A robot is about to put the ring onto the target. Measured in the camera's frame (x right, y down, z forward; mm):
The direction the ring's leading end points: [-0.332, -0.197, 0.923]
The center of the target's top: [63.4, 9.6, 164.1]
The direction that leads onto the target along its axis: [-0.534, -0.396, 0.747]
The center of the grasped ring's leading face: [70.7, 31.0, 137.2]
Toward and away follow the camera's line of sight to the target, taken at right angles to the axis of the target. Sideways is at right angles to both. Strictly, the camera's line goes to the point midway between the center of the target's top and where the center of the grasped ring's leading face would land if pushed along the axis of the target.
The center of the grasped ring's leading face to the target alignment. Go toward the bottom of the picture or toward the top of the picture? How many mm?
12.0 mm up
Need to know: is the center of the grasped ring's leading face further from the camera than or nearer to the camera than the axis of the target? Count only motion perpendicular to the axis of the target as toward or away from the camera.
nearer
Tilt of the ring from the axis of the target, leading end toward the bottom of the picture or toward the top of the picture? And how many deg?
5° down
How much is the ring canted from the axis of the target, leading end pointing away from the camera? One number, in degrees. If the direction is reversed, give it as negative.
19
